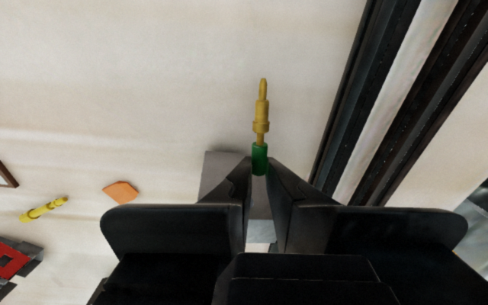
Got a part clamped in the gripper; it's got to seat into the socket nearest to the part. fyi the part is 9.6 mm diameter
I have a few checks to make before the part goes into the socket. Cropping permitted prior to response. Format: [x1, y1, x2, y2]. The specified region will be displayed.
[200, 110, 330, 240]
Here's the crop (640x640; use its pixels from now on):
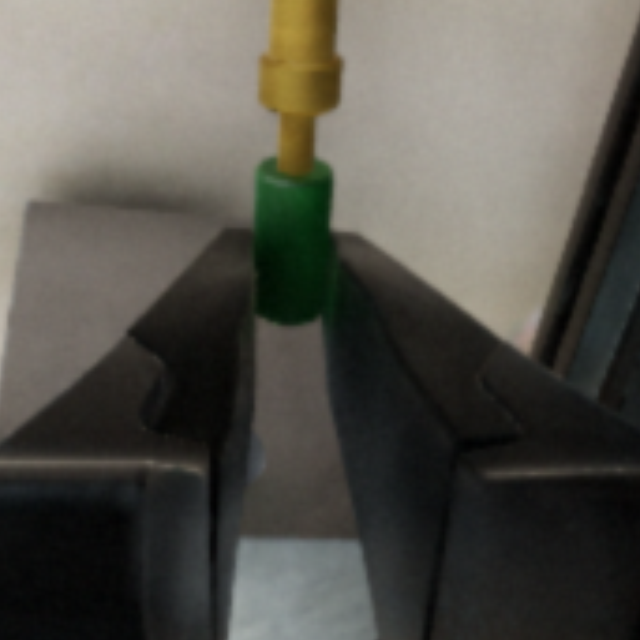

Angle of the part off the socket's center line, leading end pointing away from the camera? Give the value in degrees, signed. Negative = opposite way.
-5

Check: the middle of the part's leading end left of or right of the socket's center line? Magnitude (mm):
4.3 mm right

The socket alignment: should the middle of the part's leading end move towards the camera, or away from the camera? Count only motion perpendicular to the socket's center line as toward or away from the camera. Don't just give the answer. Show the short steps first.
Leading end at (287, 308), socket at (216, 449)
Gap along the axis ≈ 22.3 mm
Pushed straight in, it lands at (253, 426)
Its miss has a component of 32.9 px away from the camera
Scale that way ≈ 5.25 px/mm
Offset = 32.9 / 5.25 = 6.3 mm
Answer: Towards

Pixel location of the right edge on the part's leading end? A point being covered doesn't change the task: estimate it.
(323, 312)

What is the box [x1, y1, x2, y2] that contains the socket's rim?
[166, 412, 265, 491]

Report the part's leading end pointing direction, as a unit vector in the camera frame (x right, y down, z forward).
[-0.01, 0.90, 0.44]

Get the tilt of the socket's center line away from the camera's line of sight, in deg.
43

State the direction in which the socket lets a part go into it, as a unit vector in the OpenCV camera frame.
[-0.17, 0.83, 0.53]

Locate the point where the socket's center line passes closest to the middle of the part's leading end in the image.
(246, 328)
